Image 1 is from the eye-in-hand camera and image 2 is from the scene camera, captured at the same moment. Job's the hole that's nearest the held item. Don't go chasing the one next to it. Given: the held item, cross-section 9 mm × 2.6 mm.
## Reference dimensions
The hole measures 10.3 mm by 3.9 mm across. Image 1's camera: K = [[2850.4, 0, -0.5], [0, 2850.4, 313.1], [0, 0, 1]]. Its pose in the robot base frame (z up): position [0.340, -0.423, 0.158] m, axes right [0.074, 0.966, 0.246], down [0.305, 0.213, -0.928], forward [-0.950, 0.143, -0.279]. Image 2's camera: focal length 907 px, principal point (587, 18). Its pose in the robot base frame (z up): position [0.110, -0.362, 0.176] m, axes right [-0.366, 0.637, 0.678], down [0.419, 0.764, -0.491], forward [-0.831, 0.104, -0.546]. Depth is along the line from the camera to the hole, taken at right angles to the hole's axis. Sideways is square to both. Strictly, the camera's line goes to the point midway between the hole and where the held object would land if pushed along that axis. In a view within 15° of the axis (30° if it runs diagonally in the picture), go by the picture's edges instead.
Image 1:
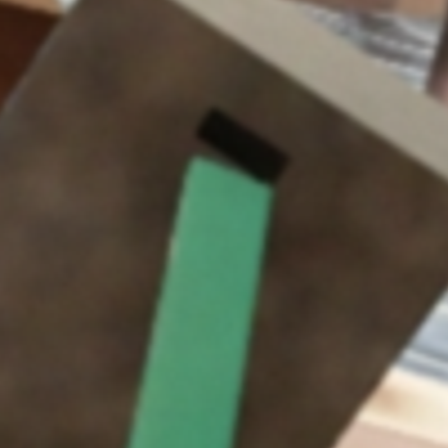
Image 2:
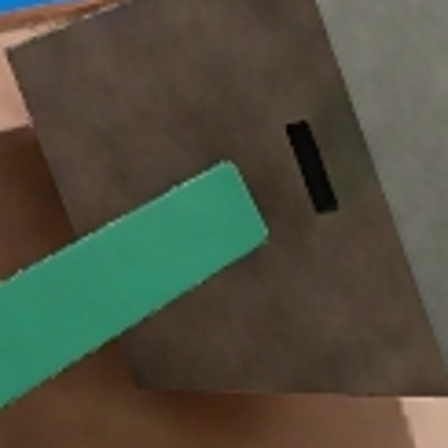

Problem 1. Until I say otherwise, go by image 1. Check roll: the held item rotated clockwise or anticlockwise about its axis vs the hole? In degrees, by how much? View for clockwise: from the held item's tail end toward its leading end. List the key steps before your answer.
Across its leading end, its midline runs from (189, 164) to (269, 195)
Matched to the hole, that would run from (193, 157) to (265, 202)
So it's rolled about 11° anticlockwise
Answer: anticlockwise, 11 deg
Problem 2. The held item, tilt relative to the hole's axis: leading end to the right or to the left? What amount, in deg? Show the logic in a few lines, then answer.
Leading end at (229, 179)
50 mm back along its center line: (189, 396)
If it were straight, that would be at (195, 296)
The difference has a component of 4.6 px to the left
At about 11.3 px/mm, that's 4.6 / 11.3 = 0.4 mm
Its tail end leans asin(0.4 / 50) = 0° that way
Answer: 0 deg
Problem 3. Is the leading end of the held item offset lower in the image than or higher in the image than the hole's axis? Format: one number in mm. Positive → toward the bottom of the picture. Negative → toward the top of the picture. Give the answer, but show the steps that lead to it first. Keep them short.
Leading end at (229, 179), hole at (242, 146)
Gap along the axis ≈ 6.4 mm
Pushed straight in, it lands at (233, 167)
Its miss has a component of 20.9 px toward the bottom of the picture
Scale that way ≈ 9.19 px/mm
Offset = 20.9 / 9.19 = 2.3 mm
Answer: 2.3
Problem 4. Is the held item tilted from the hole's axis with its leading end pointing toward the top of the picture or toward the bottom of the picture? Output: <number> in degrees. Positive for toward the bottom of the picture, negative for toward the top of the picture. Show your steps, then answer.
Leading end at (229, 179)
50 mm back along its center line: (189, 396)
If it were straight, that would be at (195, 296)
The difference has a component of 102.6 px toward the bottom of the picture
At about 10.9 px/mm, that's 102.6 / 10.9 = 9.4 mm
Its tail end leans asin(9.4 / 50) = 11° that way, so its leading end points toward the top of the picture
Answer: -11
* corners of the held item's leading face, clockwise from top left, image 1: (194, 153), (274, 184), (265, 205), (185, 174)
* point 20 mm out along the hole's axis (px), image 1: (231, 185)
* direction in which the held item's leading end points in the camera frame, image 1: [0.14, -0.43, 0.89]
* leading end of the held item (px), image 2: (250, 198)
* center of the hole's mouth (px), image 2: (312, 167)
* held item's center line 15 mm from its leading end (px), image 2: (103, 284)
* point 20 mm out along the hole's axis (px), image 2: (138, 255)
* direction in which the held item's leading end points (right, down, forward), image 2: [0.59, -0.36, 0.72]
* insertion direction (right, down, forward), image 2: [0.50, -0.24, 0.83]
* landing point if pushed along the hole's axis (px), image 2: (298, 174)
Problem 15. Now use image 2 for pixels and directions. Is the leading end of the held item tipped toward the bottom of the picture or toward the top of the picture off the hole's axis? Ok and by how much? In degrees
up, 4 deg
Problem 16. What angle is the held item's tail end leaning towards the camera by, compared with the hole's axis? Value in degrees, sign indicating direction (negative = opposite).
-10
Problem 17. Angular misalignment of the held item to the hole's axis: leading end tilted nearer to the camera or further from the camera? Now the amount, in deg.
nearer, 10 deg
